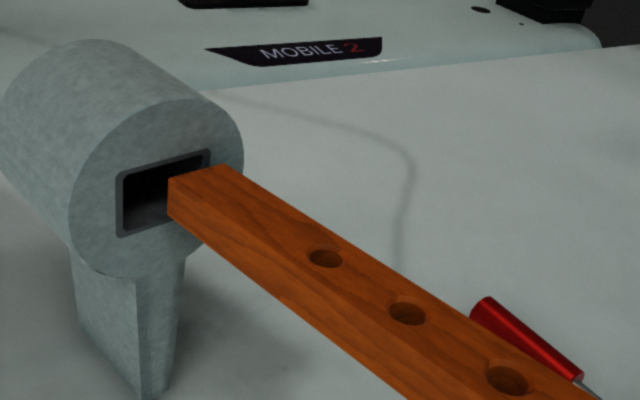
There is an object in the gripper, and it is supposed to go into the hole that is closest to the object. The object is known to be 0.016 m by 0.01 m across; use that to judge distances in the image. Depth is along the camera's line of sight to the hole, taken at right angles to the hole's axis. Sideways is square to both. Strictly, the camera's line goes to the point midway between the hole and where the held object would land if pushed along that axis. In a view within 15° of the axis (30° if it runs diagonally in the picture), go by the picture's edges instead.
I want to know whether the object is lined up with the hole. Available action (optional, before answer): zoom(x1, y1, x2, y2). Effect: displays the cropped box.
zoom(30, 0, 410, 380)
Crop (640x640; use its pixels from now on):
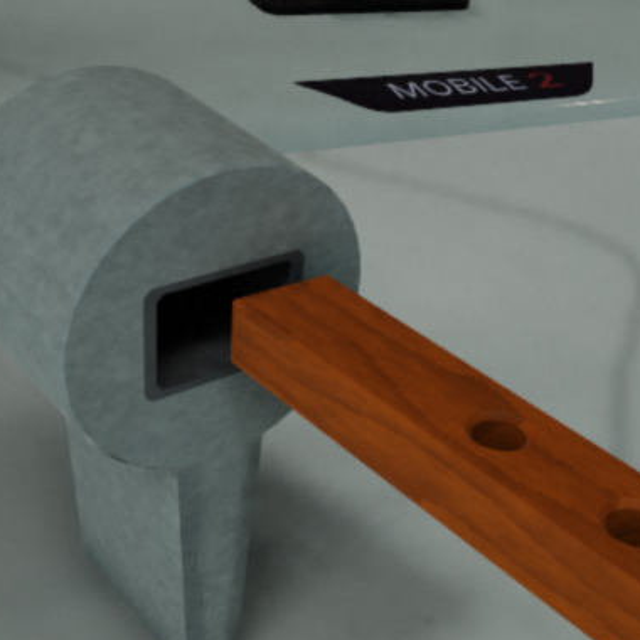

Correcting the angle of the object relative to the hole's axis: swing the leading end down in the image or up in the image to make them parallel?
up

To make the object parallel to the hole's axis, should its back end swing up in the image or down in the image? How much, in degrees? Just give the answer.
down, 3 deg

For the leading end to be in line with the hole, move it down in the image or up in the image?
down

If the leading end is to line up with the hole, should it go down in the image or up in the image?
down

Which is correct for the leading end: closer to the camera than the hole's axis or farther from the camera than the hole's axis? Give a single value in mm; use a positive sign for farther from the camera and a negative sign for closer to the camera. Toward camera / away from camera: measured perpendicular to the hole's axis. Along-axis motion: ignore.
+3

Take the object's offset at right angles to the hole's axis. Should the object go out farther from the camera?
No

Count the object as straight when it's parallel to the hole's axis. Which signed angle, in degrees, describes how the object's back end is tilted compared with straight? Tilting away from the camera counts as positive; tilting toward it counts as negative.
-2°
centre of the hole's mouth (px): [226, 324]
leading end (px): [278, 316]
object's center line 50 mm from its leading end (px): [544, 501]
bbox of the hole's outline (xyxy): [156, 258, 294, 392]
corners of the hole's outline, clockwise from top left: [156, 296], [294, 258], [287, 348], [156, 392]
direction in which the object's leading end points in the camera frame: [-0.70, -0.42, 0.58]
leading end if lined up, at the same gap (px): [241, 337]
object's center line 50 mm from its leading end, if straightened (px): [537, 524]
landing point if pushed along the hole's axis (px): [263, 304]
